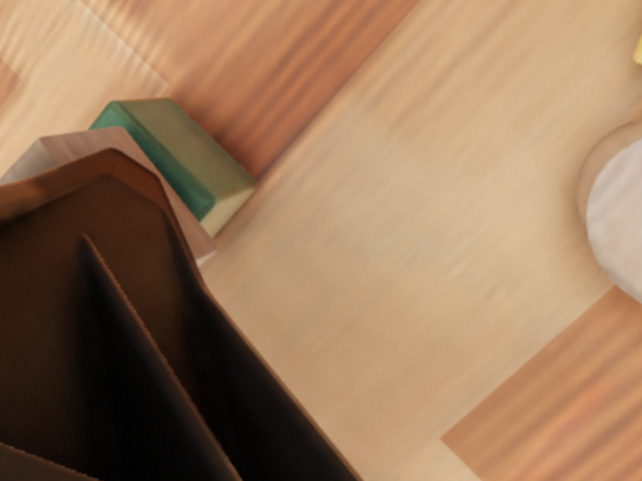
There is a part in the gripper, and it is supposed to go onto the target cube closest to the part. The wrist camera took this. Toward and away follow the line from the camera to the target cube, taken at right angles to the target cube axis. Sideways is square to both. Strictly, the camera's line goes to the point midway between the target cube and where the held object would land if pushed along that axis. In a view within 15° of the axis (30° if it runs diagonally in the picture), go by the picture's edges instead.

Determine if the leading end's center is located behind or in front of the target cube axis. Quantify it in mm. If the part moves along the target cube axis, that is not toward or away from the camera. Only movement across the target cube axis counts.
0.5 mm in front
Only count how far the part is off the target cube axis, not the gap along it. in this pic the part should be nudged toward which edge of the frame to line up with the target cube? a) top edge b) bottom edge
a
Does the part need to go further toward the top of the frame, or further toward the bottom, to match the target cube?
Further toward the top
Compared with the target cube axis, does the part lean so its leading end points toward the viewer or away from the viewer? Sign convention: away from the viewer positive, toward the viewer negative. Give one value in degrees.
-1.0
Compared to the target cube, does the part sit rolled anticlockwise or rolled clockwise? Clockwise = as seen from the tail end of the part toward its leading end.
clockwise
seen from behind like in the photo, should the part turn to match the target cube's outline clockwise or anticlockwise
anticlockwise
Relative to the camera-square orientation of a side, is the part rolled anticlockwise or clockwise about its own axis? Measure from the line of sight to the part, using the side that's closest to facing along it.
anticlockwise
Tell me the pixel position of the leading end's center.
[118, 233]
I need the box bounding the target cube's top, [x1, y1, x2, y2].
[31, 96, 216, 304]
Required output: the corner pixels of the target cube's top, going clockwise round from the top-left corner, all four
[110, 96], [216, 202], [127, 304], [31, 197]
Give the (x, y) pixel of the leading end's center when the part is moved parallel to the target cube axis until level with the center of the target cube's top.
[130, 227]
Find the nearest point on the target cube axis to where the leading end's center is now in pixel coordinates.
[105, 204]
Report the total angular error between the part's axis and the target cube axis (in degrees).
1.1
